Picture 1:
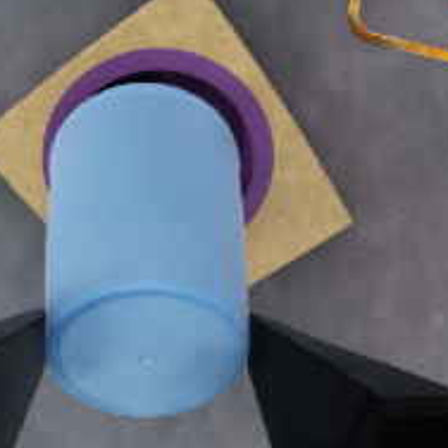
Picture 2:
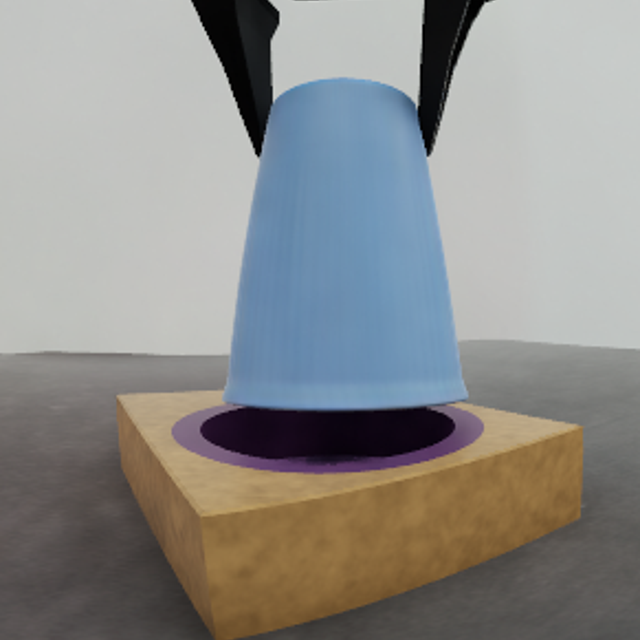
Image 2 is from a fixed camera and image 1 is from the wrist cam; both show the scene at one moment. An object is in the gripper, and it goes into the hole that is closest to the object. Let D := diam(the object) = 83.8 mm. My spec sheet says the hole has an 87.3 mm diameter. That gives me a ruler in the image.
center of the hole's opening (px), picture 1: (158, 164)
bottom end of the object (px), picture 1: (144, 172)
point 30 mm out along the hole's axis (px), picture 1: (160, 190)
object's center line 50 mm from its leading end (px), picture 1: (145, 239)
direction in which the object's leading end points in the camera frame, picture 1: [0.01, -0.59, 0.80]
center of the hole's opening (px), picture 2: (327, 424)
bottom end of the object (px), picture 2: (345, 402)
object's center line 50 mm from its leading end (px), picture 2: (343, 259)
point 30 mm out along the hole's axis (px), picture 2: (325, 339)
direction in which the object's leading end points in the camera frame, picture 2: [0.02, 0.96, -0.27]
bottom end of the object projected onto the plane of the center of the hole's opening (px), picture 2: (345, 424)
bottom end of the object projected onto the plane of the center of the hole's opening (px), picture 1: (144, 165)

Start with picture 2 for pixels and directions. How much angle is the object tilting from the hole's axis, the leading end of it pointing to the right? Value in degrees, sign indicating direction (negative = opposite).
-1

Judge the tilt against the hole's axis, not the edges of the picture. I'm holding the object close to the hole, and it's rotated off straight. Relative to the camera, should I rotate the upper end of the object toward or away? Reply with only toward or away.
toward

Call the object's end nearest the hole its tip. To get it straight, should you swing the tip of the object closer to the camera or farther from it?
farther

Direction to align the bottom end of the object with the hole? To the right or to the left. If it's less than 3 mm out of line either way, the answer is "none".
left

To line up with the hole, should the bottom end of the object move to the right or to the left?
left

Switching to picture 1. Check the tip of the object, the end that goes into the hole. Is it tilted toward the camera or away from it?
Toward the camera

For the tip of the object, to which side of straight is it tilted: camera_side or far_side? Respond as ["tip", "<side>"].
["tip", "camera_side"]

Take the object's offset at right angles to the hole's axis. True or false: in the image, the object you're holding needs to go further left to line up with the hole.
False
